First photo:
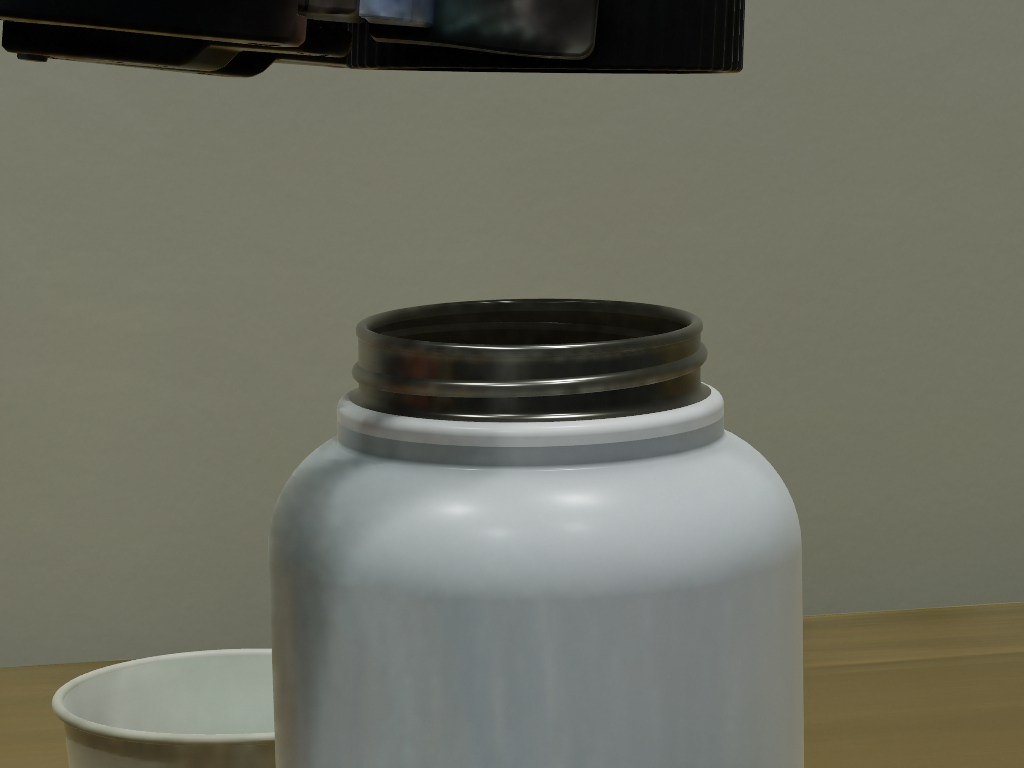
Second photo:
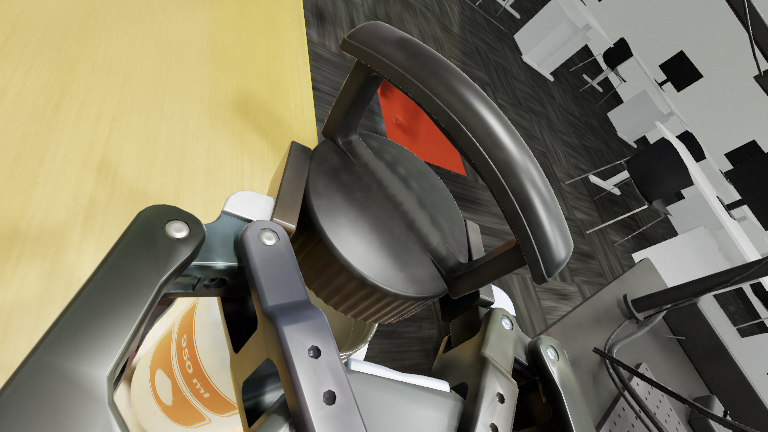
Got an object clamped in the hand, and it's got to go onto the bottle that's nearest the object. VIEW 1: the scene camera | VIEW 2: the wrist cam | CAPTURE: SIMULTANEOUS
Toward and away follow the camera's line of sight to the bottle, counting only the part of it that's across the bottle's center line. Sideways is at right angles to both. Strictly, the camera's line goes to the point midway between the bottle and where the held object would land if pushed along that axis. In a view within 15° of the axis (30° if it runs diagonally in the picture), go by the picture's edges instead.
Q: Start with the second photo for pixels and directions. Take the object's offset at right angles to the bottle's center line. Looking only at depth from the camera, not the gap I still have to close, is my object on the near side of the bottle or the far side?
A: It's on the near side.
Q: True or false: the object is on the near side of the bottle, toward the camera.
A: True
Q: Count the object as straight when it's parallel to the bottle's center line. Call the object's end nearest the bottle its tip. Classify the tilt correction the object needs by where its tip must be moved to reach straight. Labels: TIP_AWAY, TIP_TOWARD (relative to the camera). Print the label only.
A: TIP_TOWARD
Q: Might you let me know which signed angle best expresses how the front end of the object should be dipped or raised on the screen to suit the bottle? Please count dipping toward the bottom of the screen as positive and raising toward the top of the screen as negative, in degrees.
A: -4°
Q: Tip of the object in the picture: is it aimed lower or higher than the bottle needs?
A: lower
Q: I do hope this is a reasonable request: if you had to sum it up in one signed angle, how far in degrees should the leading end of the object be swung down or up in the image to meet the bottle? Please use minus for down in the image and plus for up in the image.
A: +4°
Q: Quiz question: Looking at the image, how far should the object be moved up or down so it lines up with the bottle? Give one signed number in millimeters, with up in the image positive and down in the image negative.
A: -10.7 mm
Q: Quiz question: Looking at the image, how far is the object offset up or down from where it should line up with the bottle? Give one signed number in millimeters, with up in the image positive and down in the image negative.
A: +10.7 mm
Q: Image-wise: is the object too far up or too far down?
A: Too far up
